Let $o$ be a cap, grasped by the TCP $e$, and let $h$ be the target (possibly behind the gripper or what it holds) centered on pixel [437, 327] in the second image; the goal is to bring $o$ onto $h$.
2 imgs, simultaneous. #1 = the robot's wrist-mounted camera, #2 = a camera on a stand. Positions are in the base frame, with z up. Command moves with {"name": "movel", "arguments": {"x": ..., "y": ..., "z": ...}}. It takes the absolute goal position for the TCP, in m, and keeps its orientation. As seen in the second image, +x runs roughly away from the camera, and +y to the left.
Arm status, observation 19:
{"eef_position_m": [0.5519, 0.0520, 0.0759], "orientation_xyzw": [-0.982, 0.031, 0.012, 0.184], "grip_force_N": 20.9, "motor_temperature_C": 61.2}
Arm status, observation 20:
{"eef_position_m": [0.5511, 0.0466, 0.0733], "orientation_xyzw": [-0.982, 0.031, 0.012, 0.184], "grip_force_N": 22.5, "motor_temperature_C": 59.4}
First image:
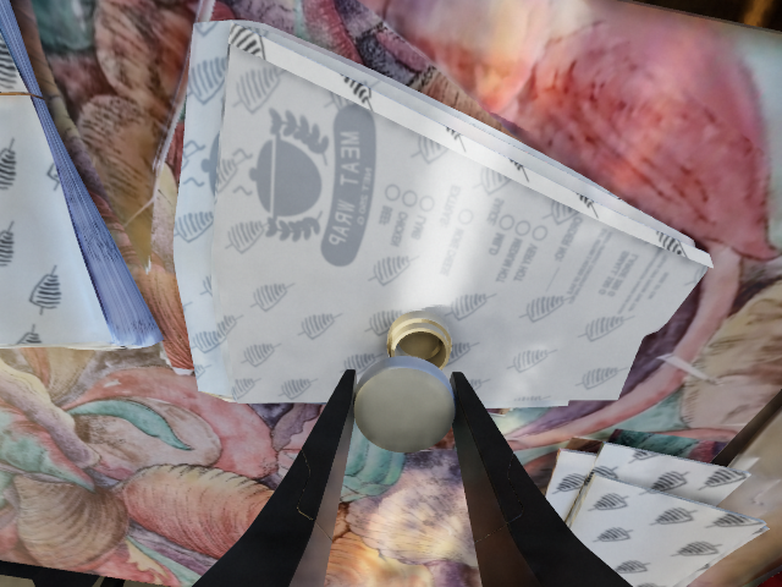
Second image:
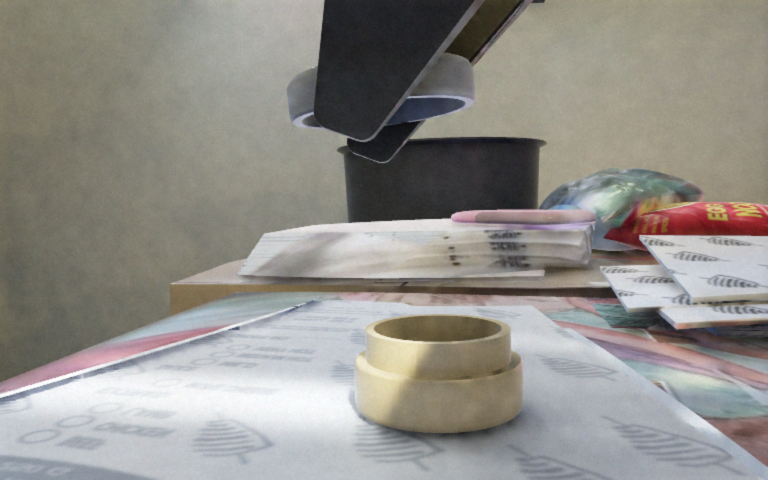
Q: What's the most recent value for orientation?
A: [-0.982, 0.031, 0.012, 0.184]
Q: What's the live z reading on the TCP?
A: 0.0733
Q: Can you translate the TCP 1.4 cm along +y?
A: {"name": "movel", "arguments": {"x": 0.5511, "y": 0.0606, "z": 0.0733}}
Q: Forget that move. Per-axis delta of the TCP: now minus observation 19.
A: [-0.0008, -0.0054, -0.0026]
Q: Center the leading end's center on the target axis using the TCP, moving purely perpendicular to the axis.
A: {"name": "movel", "arguments": {"x": 0.5608, "y": 0.0353, "z": 0.0733}}
